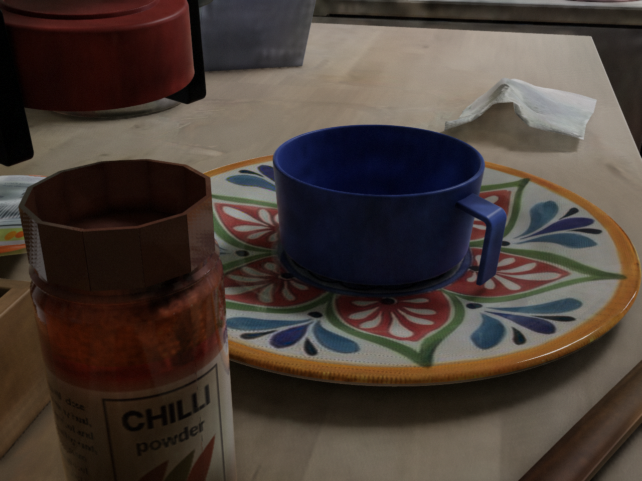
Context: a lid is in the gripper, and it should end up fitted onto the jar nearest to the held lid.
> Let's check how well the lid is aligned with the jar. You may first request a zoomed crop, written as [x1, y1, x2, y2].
[0, 0, 380, 380]
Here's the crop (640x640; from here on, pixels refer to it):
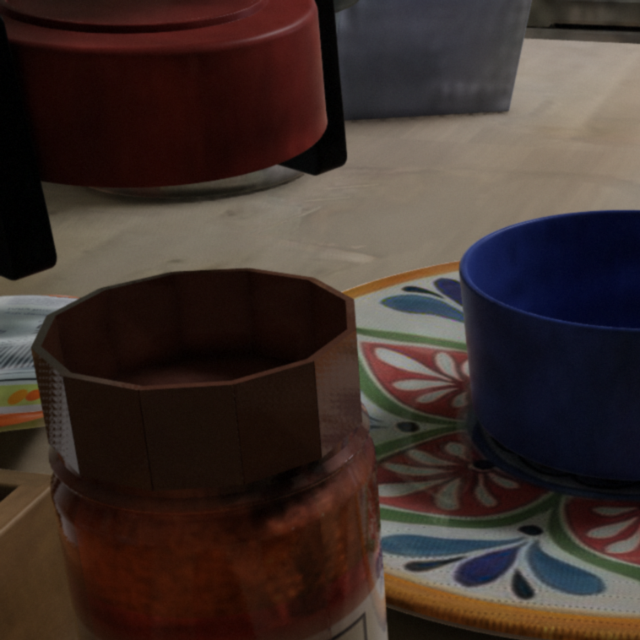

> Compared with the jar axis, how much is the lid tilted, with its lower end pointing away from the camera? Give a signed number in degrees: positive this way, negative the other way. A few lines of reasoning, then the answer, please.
Lower end at [149, 123]
10 mm back along its center line: [142, 61]
If it were straight, that would be at [141, 60]
The difference has a component of 1.1 px towards the camera
At about 1.23 px/mm, that's 1.1 / 1.23 = 0.9 mm
Its tail end leans asin(0.9 / 10) = 5° that way, so its lower end points away from the camera
Final answer: 5

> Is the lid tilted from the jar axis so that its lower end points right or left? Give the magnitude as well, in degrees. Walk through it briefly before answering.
Lower end at [149, 123]
10 mm back along its center line: [142, 61]
If it were straight, that would be at [141, 60]
The difference has a component of 1.2 px right
At about 6.64 px/mm, that's 1.2 / 6.64 = 0.2 mm
Its tail end leans asin(0.2 / 10) = 1° that way, so its lower end points left
Final answer: left, 1°

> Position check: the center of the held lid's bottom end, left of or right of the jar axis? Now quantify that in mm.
left, 3.9 mm

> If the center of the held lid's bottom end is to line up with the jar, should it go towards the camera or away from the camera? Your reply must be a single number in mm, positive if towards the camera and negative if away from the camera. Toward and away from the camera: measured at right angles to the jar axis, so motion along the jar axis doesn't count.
19.3

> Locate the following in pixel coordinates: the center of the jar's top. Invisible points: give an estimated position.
[199, 322]

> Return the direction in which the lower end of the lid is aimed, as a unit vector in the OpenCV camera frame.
[-0.05, 0.86, 0.51]

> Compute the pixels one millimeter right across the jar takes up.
6.6

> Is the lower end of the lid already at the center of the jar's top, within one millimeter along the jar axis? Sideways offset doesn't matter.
no

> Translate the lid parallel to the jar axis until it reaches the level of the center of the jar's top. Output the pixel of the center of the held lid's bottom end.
[169, 282]

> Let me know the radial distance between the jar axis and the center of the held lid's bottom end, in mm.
19.7 mm
